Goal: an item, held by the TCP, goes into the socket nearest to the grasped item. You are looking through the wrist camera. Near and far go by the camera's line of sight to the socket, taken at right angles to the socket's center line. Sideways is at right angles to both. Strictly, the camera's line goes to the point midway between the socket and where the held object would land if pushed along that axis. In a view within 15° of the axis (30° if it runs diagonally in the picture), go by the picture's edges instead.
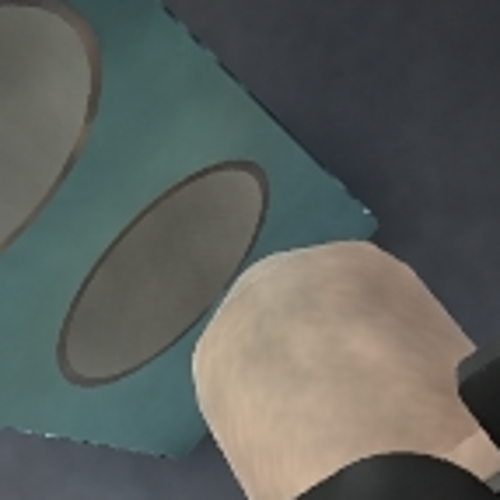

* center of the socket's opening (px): (168, 276)
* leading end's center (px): (263, 277)
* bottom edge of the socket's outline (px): (80, 375)
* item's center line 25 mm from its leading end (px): (372, 438)
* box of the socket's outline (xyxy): [66, 170, 260, 378]
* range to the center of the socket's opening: 16.7 cm
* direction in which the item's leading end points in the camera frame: [-0.49, -0.72, 0.49]
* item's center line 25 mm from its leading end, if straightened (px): (414, 409)
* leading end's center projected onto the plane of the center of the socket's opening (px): (210, 231)
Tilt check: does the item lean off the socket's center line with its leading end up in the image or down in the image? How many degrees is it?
up, 13°
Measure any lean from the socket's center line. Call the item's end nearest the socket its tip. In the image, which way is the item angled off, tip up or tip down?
Tip up
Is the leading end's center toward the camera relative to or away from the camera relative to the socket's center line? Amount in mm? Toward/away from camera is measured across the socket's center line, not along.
away, 1 mm
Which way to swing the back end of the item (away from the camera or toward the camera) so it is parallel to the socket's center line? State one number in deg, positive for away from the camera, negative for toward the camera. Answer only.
6
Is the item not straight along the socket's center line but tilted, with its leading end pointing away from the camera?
yes
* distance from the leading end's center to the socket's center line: 8 mm
